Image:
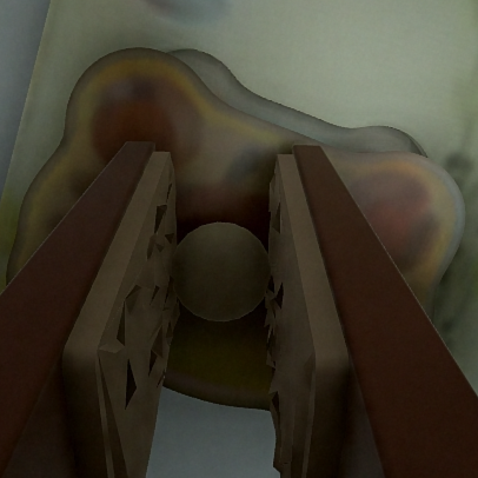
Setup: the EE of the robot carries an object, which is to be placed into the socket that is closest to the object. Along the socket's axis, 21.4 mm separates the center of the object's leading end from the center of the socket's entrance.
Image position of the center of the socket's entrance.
[258, 209]

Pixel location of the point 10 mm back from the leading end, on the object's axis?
[237, 263]

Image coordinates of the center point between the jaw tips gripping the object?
[223, 233]

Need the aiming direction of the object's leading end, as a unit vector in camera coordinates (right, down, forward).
[-0.02, -0.13, 0.99]

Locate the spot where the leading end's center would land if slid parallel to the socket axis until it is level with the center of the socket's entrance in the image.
[236, 219]

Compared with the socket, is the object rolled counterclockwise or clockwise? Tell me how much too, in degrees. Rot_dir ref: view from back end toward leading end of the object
0°

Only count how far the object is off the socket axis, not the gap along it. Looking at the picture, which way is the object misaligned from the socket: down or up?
Down

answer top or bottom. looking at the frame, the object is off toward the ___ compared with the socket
bottom

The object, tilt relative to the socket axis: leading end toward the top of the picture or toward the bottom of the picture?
down

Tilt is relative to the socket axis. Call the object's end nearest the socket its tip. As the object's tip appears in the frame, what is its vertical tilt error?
Tip tilted down
